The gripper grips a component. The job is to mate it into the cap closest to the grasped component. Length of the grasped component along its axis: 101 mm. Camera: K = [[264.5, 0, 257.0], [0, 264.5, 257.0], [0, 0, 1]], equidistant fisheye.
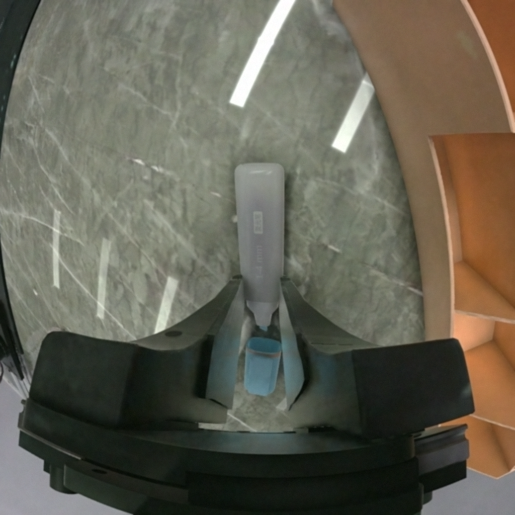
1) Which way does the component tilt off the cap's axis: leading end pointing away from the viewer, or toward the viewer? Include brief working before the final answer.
If it were straight, the component would be seen about 52° from end-on
It's seen about 47° from end-on
Its rear end leans 52 - 47 = 5° toward the viewer, so its leading end points away from the viewer
Answer: Away
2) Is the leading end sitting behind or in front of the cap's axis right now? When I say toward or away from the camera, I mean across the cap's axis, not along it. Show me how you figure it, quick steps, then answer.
Leading end at (264, 330), cap at (264, 345)
Gap along the axis ≈ 11.2 mm
Pushed straight in, it lands at (263, 343)
Its miss has a component of 2.3 px away from the viewer
Scale that way ≈ 0.99 px/mm
Offset = 2.3 / 0.99 = 2.3 mm
Answer: Behind
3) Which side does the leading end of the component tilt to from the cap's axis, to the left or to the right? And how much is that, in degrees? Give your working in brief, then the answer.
Leading end at (264, 330)
50 mm back along its center line: (263, 261)
If it were straight, that would be at (271, 258)
The difference has a component of 8.0 px to the left
At about 1.84 px/mm, that's 8.0 / 1.84 = 4.3 mm
Its rear end leans asin(4.3 / 50) = 5° that way, so its leading end points to the right
Answer: Right, 5°
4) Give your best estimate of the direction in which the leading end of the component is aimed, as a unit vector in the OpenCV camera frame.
[0.03, 0.89, 0.46]
